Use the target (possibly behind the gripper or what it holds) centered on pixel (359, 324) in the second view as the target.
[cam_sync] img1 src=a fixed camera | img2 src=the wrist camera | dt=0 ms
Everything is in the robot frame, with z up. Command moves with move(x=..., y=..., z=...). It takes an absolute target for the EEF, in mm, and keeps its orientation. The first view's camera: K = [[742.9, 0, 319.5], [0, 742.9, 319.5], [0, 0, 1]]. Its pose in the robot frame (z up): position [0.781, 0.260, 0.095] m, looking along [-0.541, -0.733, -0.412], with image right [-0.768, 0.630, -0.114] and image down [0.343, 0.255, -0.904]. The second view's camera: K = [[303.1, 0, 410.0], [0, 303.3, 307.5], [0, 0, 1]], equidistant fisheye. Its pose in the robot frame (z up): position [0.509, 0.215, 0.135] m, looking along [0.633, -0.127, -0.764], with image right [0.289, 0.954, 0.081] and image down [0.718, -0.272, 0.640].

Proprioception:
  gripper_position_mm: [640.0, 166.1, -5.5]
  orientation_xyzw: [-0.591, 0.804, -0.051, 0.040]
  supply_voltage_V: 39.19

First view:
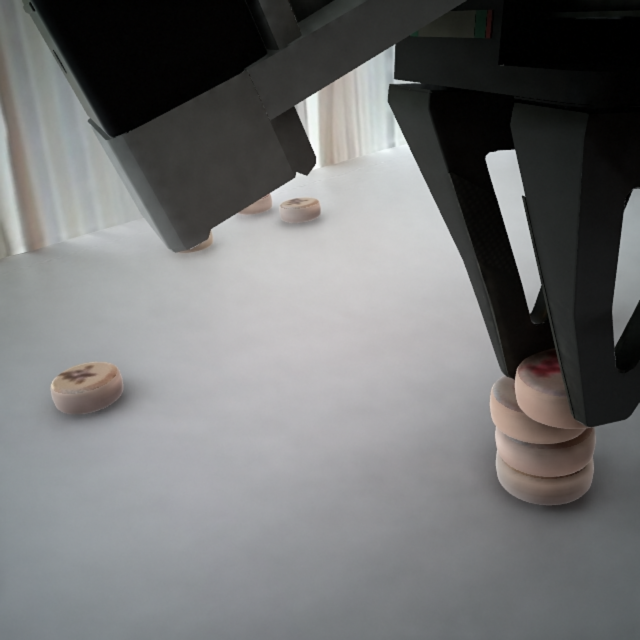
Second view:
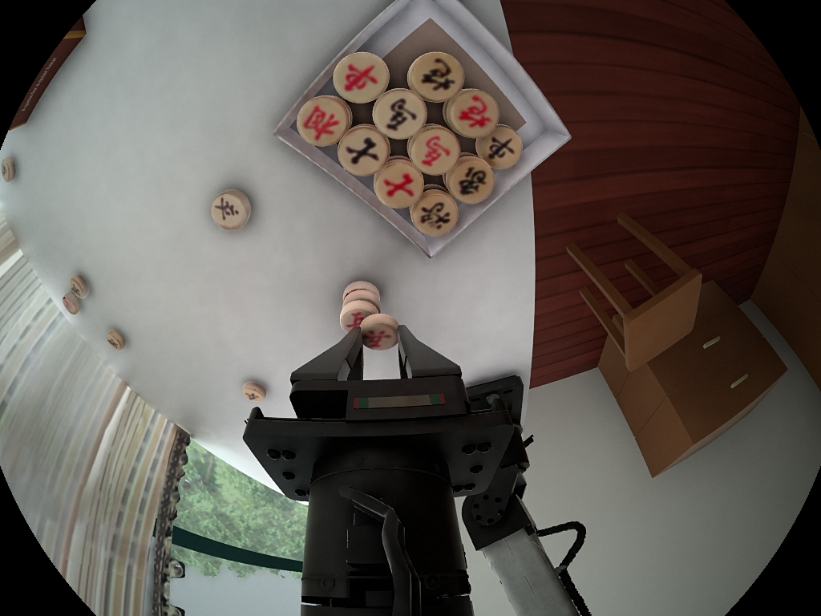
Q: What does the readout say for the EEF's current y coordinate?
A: 166.1 mm
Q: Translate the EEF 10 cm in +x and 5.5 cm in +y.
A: move(x=740.0, y=221.1, z=-5.5)
